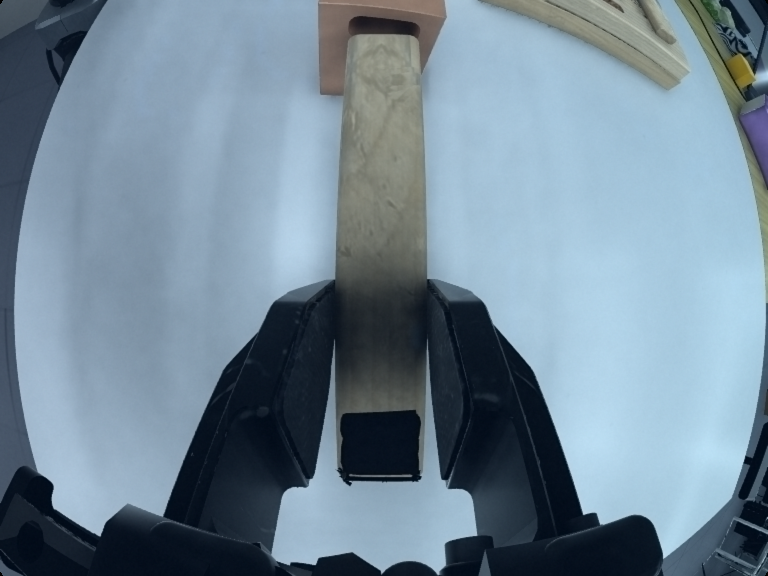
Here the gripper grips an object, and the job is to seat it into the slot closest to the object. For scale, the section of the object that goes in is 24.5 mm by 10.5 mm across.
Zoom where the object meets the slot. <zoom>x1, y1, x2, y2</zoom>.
<zoom>240, 0, 580, 340</zoom>
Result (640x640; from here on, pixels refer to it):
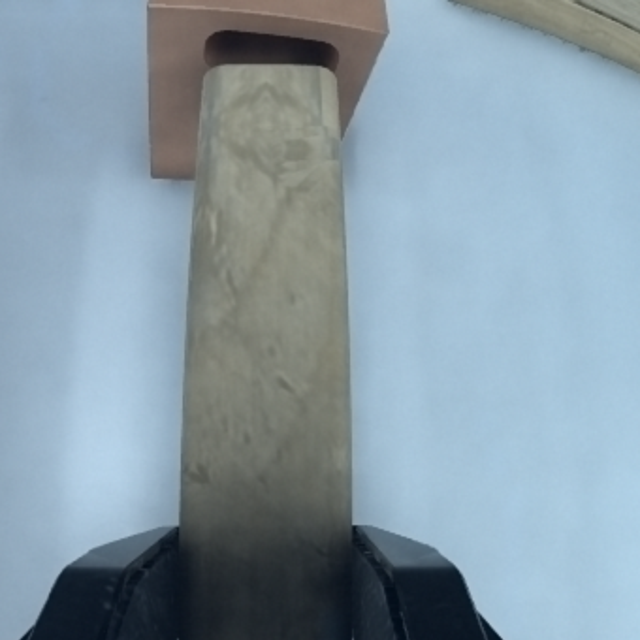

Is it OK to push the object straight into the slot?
No. Turn the object 8° clockwise, as seen from its tail end. Then push it straight in.

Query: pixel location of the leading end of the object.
[270, 80]

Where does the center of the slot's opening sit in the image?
[271, 56]

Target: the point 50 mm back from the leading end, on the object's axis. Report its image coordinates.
[267, 309]

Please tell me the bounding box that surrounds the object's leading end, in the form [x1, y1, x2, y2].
[203, 61, 336, 99]

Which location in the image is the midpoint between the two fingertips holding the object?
[266, 539]

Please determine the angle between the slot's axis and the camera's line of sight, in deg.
42°

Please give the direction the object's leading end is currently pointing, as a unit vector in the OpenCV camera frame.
[0.01, -1.00, 0.05]

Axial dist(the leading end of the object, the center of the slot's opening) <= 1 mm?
No

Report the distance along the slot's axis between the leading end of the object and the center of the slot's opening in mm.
8 mm

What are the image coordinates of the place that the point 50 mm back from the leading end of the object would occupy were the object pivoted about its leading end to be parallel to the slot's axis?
[261, 309]

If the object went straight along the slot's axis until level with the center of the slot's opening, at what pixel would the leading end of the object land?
[271, 55]
